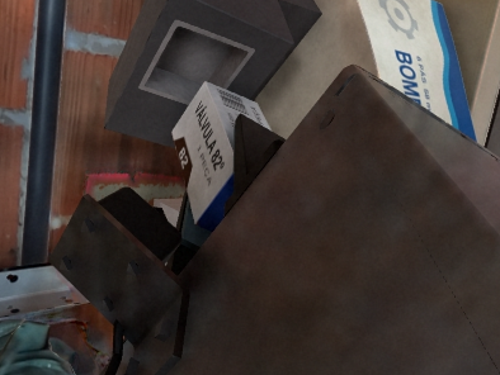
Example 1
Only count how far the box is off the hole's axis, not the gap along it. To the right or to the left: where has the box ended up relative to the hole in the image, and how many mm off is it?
To the right, 6.9 mm
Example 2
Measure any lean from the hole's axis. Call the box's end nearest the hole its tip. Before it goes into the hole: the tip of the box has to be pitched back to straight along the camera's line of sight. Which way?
Toward the lens
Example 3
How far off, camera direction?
28.1 mm too far from the camera.
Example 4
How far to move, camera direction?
28.1 mm toward the camera.
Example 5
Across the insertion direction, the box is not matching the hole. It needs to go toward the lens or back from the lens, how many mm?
Toward the lens, 28.1 mm.
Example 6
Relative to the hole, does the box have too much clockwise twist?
Yes.
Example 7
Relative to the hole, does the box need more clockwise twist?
No.
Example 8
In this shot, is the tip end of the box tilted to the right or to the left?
It's tilted to the left.
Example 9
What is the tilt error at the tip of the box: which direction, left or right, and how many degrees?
Left, 7°
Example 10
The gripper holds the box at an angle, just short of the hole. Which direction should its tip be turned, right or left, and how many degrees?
Right, 7 degrees
